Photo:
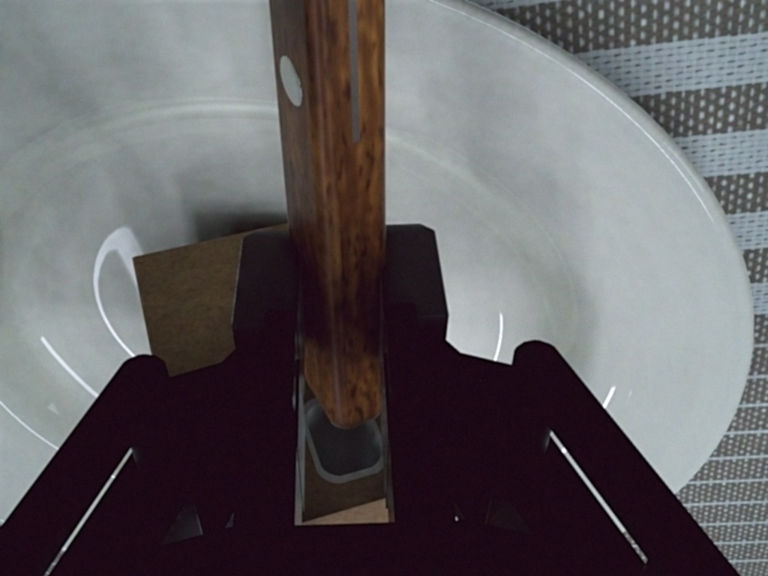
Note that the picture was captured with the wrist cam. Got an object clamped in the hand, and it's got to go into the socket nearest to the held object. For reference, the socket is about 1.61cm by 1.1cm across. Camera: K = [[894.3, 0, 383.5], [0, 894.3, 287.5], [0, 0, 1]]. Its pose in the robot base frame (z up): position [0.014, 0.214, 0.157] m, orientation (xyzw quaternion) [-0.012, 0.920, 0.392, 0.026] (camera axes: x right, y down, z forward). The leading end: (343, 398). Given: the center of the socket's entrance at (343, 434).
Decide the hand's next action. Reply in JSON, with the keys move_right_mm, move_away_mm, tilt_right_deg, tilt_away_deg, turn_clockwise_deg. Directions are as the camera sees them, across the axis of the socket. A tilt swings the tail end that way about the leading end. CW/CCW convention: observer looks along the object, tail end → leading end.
{"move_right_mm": -0.4, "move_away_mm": 2.0, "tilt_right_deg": 0, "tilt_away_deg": 0, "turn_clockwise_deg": 10}
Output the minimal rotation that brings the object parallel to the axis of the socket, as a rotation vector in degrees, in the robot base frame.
[0, 0, 0]
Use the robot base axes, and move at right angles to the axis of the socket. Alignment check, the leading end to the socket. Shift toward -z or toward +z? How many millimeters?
2 mm -z
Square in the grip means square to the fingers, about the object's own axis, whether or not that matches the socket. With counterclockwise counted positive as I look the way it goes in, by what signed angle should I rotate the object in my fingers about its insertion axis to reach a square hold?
-25°
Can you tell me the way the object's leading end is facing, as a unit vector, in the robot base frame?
[0.01, 1.00, -0.01]
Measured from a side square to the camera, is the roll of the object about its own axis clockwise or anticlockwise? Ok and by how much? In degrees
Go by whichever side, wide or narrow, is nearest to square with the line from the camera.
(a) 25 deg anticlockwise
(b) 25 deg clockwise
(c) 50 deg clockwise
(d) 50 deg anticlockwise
a
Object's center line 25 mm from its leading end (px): (339, 296)
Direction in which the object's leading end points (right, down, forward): [-0.01, 0.69, 0.73]
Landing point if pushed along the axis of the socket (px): (345, 443)
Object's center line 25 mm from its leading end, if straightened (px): (338, 295)
